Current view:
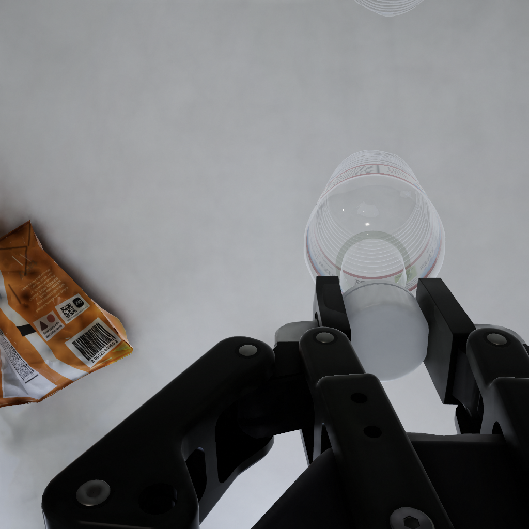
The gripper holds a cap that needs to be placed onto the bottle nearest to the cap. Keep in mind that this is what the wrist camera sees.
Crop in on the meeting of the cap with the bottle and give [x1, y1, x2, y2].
[270, 190, 490, 410]
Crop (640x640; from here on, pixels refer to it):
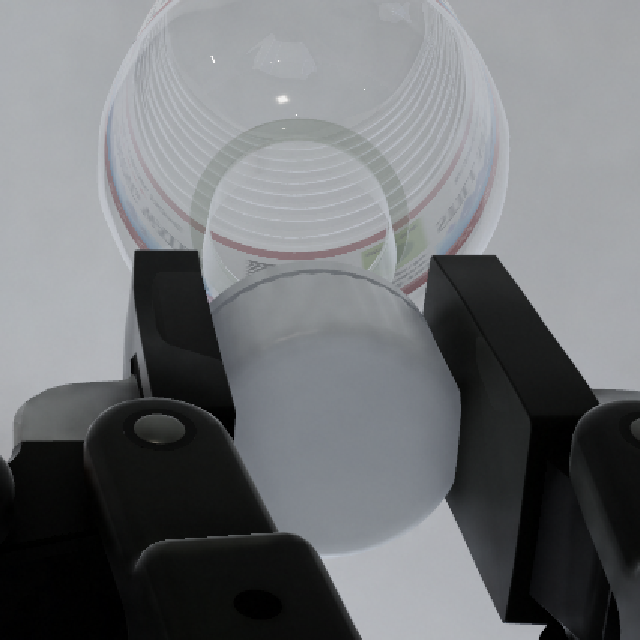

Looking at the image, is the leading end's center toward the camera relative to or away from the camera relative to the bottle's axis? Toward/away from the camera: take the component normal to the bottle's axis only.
Away

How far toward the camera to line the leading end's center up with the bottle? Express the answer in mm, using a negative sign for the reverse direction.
3.1

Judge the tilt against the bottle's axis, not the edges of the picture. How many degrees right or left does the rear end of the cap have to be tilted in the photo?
9° left.

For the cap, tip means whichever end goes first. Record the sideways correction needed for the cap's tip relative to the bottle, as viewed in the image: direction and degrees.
Right, 9°

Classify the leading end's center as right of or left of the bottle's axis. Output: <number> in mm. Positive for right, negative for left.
0.5

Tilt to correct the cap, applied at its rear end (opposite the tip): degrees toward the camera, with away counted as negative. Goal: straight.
5°

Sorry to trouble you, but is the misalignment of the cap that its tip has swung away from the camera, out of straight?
No

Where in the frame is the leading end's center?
(305, 378)

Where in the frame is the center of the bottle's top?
(297, 225)

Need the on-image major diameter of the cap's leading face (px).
263

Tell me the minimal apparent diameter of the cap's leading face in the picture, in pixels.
224

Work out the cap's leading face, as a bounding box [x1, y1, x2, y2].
[176, 261, 437, 487]

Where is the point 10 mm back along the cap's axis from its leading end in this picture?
(321, 423)

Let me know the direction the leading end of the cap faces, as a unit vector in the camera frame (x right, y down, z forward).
[0.03, -0.37, 0.93]

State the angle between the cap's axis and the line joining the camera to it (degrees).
29

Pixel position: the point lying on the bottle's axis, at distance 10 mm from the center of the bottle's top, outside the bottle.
(298, 248)

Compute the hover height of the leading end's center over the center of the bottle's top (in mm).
46.2

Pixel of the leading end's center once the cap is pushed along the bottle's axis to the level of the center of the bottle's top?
(301, 247)

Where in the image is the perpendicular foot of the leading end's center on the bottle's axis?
(300, 351)
